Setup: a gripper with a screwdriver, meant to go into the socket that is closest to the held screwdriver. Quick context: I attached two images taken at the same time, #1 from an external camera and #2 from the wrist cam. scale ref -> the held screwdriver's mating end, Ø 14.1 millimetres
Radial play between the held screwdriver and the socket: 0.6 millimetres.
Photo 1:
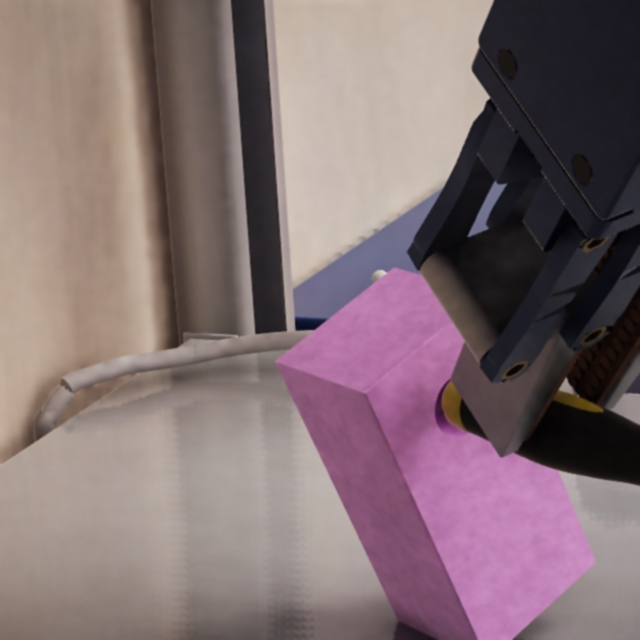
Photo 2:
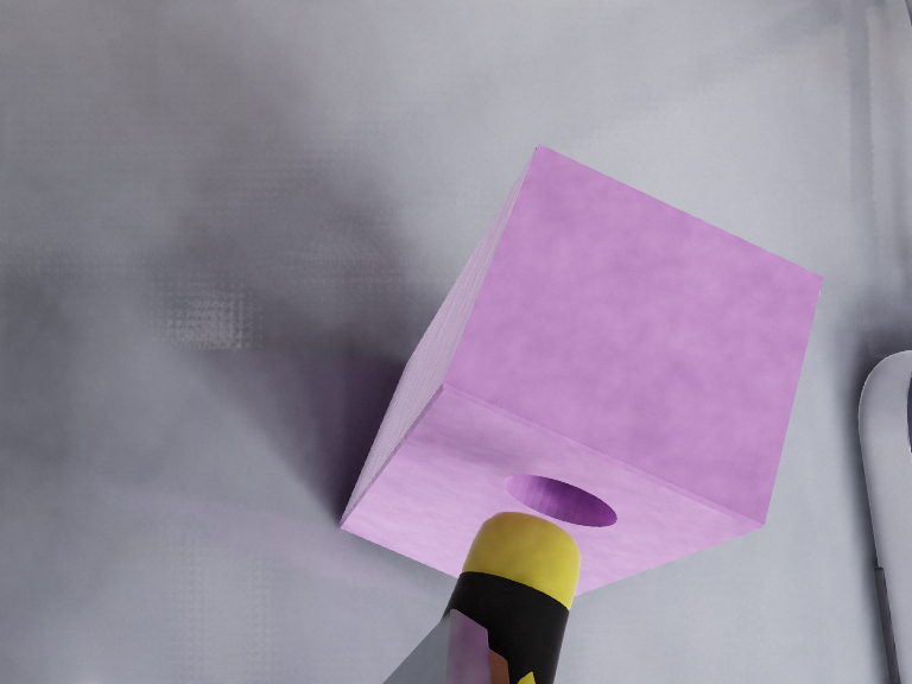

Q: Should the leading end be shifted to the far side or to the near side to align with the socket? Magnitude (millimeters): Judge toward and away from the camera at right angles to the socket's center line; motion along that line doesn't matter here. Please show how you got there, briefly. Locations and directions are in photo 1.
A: Photo 1: leading end at [456, 397], socket at [460, 405]
Photo 2: leading end at [537, 522], socket at [559, 501]
Let g be the gap along the axis, d the offset away from photo 1's camera, and s the offset downward in photo 1
s ≈ -1.5 mm
In photo 1 it looks -1.5 mm out along the axis: 0.68 g + 0.74 d = -1.5
In photo 2 it looks 3.3 mm out along the axis: 0.95 g + 0.28 d + 0.13 s = 3.3
Solving: g = 5.9 mm, d = -7.4 mm
Answer: far side, 7.4 mm
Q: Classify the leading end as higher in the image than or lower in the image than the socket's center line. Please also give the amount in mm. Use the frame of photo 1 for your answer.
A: higher, 1.5 mm
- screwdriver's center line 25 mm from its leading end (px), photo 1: [528, 420]
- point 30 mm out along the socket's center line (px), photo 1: [545, 434]
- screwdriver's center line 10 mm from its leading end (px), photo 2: [512, 600]
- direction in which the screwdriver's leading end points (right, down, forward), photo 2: [0.33, -0.85, 0.41]
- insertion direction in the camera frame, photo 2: [0.34, -0.85, 0.41]
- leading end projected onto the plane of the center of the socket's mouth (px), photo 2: [551, 479]
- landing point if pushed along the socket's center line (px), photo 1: [440, 391]
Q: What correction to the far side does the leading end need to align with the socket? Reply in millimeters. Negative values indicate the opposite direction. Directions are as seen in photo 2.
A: 7.3
